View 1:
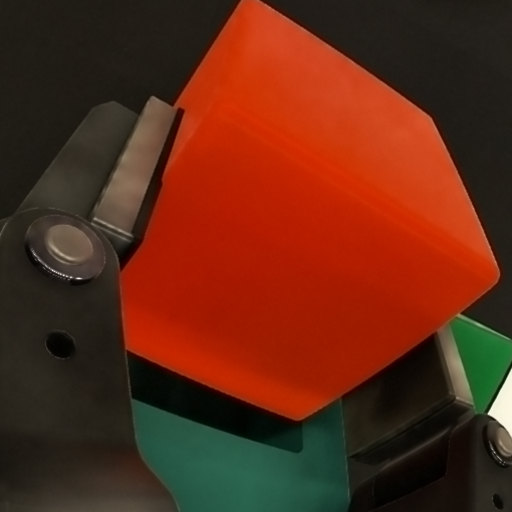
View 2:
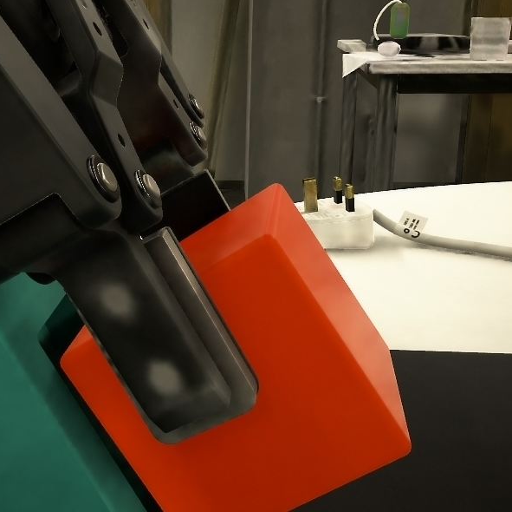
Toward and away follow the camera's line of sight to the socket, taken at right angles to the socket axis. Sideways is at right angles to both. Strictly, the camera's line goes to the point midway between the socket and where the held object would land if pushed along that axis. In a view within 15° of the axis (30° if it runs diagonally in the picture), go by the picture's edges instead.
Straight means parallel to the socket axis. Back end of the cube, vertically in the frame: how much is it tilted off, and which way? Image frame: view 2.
3°, up
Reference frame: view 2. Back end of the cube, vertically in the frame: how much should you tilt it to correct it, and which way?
3°, down
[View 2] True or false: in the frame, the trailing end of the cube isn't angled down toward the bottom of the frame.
True
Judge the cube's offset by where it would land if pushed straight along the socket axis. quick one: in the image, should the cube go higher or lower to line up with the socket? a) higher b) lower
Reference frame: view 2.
a
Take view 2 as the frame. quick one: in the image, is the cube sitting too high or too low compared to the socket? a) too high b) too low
b
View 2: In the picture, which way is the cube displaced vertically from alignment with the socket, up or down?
Down
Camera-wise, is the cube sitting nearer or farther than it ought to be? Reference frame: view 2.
farther
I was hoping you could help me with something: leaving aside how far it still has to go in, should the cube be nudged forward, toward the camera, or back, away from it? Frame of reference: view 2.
forward
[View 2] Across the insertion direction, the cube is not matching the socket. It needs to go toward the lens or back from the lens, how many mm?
Toward the lens, 2 mm.
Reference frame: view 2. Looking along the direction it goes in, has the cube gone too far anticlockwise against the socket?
No
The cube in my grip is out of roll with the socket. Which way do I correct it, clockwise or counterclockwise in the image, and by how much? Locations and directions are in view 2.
Counterclockwise, by 2°.
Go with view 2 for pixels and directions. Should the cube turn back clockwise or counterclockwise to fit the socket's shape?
counterclockwise
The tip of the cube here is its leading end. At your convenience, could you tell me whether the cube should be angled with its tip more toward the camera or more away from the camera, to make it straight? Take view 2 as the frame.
Toward
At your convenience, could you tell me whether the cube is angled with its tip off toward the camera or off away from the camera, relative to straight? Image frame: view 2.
Away
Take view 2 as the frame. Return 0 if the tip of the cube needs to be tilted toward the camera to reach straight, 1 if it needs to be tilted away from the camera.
0
